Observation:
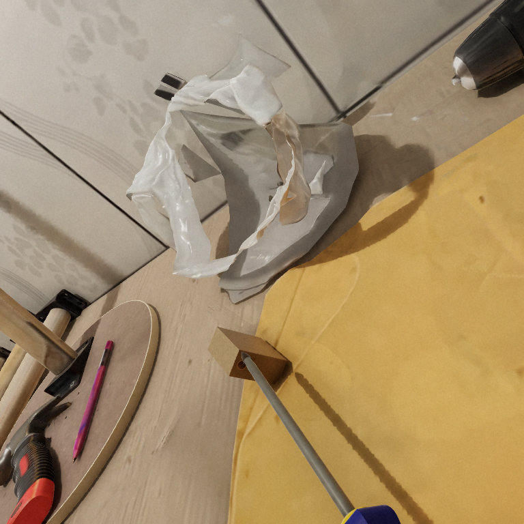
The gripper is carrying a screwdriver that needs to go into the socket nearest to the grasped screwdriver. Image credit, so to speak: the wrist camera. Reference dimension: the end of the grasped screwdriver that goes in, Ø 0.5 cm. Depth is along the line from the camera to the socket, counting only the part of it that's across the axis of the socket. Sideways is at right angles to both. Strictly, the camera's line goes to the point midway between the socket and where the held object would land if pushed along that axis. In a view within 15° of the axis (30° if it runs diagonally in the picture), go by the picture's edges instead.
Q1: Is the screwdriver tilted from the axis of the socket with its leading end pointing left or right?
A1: right
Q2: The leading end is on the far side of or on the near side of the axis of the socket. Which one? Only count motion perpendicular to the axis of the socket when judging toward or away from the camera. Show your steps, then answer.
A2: Leading end at (242, 352), socket at (241, 364)
Gap along the axis ≈ 2.2 mm
Pushed straight in, it lands at (240, 351)
Its miss has a component of 10.6 px to the near side
Scale that way ≈ 1.36 px/mm
Offset = 10.6 / 1.36 = 7.8 mm
Answer: near side
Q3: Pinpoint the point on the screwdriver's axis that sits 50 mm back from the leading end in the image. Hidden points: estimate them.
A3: (275, 401)
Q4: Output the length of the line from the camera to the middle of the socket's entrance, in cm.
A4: 25.0 cm
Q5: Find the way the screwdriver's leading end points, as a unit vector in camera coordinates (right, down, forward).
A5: [-0.36, -0.28, 0.89]
